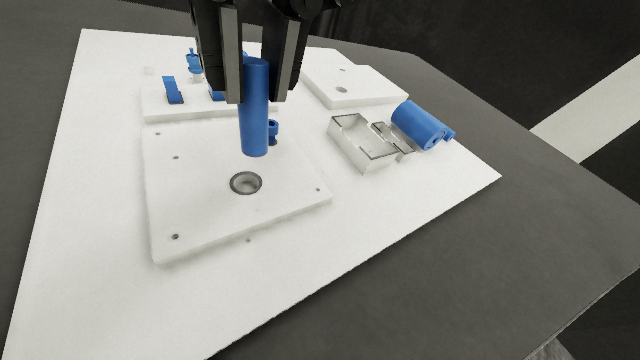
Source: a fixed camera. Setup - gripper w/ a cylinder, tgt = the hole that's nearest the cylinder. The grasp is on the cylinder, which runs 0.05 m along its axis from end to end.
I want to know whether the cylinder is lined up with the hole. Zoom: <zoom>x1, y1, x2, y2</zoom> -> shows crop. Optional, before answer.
<zoom>180, 60, 390, 270</zoom>
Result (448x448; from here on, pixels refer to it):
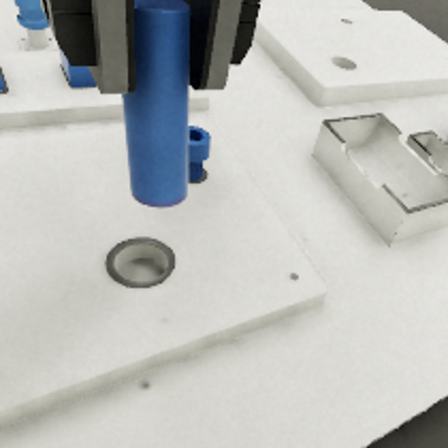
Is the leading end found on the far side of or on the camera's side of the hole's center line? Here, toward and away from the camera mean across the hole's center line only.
far side
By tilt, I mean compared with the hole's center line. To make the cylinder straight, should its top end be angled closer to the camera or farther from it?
It should be angled closer to the camera.
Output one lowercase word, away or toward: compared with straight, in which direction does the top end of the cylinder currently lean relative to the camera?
away
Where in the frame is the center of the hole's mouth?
(141, 261)
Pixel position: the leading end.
(159, 193)
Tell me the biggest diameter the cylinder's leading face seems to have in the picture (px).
57 px
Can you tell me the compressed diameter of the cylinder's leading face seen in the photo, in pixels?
30 px
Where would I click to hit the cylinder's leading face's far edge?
(158, 178)
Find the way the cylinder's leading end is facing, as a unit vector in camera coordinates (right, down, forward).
[-0.19, 0.74, 0.64]
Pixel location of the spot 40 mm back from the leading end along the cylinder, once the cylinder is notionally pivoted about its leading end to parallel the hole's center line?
(157, 60)
